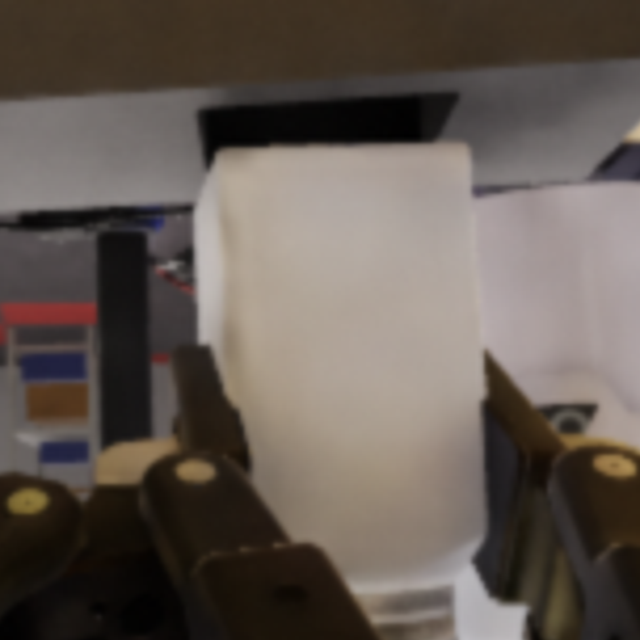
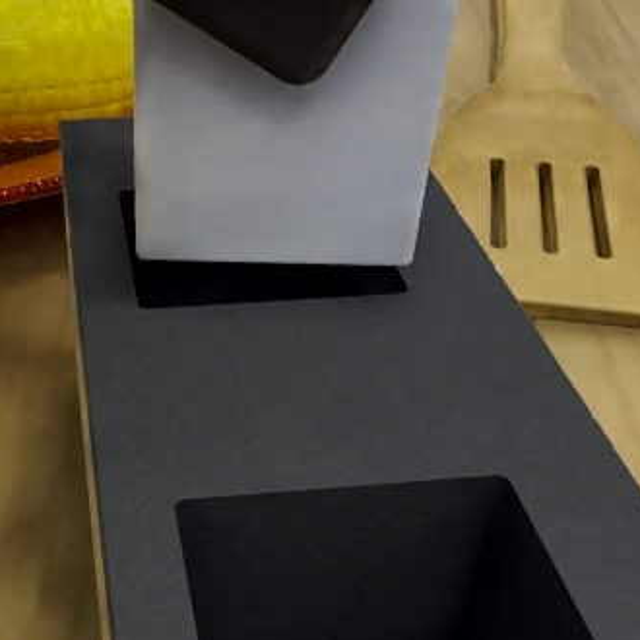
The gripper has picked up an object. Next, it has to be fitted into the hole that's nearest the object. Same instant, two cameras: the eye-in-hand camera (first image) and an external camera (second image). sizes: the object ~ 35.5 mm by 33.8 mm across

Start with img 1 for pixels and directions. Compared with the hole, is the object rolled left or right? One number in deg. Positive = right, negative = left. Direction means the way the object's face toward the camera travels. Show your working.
Across its leading end, its midline runs from [203, 181] to [431, 175]
Matched to the hole, that would run from [202, 185] to [435, 170]
So it's rolled about 8° right
Answer: 8

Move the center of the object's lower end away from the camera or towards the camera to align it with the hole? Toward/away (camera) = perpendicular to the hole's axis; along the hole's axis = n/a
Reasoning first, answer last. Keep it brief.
Img 1: leading end at [317, 178], hole at [319, 141]
Img 2: leading end at [268, 205], hole at [254, 238]
Let g be the gap along the axis, d the offset away from img 1's camera, and s the offset to the right in img 1
s ≈ -0.6 mm
In img 1 it looks 5.3 mm out along the axis: 0.96 g + 0.29 d = 5.3
In img 2 it looks 1.8 mm across the axis (right is positive): 0.97 d - 0.26 s = 1.8
Solving: g = 5.0 mm, d = 1.7 mm
Answer: Towards

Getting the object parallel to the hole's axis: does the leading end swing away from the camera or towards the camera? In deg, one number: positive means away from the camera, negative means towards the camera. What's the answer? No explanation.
1

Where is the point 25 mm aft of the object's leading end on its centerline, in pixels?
[326, 346]

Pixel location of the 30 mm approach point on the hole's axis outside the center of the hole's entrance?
[330, 344]

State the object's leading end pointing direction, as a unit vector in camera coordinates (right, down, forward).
[-0.03, -0.99, 0.12]

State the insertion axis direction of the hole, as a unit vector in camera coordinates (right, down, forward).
[-0.02, -0.99, 0.13]

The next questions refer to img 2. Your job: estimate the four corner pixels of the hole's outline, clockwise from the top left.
[117, 190], [350, 178], [410, 292], [138, 309]

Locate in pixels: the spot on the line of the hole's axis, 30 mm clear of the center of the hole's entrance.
[266, 13]

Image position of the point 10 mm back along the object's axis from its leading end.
[274, 134]

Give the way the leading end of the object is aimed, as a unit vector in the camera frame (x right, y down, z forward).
[-0.02, 0.72, 0.69]

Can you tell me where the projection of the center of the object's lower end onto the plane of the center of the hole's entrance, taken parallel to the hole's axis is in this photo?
[266, 239]

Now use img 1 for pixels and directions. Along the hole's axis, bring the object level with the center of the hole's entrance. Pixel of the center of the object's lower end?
[315, 145]
